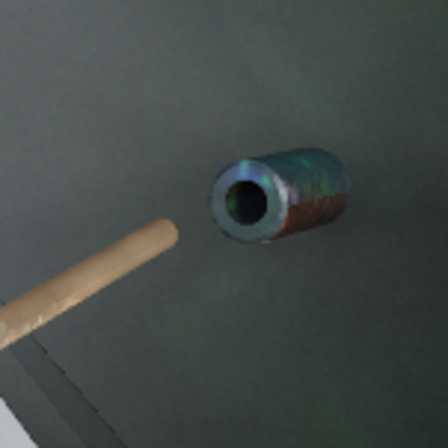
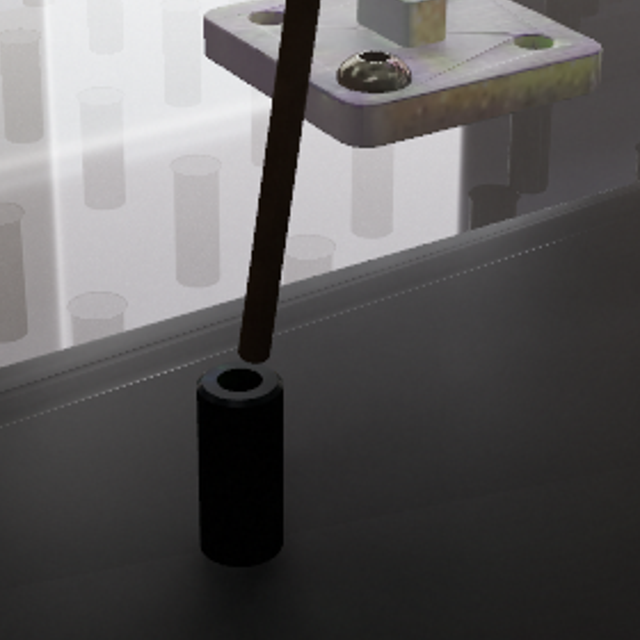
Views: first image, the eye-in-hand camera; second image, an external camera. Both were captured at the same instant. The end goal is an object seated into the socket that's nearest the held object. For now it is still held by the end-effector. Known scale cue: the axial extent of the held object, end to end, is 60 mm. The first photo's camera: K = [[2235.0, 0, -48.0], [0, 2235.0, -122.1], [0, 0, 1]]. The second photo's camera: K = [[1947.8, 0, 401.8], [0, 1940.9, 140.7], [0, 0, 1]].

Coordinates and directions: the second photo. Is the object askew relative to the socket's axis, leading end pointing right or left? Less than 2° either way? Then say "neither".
Left
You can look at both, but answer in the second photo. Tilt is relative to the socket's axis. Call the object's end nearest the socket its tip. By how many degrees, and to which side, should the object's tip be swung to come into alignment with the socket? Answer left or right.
7 degrees, right
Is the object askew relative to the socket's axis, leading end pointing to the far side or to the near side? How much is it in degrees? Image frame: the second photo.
1° to the far side
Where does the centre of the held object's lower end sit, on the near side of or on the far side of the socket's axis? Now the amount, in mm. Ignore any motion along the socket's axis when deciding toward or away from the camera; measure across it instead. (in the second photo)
5.0 mm to the near side
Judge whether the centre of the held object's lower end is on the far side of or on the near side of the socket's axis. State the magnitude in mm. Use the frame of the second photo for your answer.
5.0 mm to the near side
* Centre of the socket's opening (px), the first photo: (246, 202)
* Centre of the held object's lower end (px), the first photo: (164, 232)
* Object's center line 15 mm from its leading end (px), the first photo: (80, 281)
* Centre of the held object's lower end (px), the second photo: (253, 356)
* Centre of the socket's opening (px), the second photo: (239, 380)
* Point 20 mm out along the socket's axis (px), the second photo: (236, 134)
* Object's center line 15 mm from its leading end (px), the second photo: (280, 167)
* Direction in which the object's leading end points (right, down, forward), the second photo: [-0.15, 0.90, 0.40]
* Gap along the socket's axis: 4.9 mm
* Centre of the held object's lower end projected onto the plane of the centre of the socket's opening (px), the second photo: (253, 415)
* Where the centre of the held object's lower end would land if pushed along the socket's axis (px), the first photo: (190, 226)
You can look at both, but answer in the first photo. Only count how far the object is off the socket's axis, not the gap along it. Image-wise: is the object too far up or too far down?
Too far down
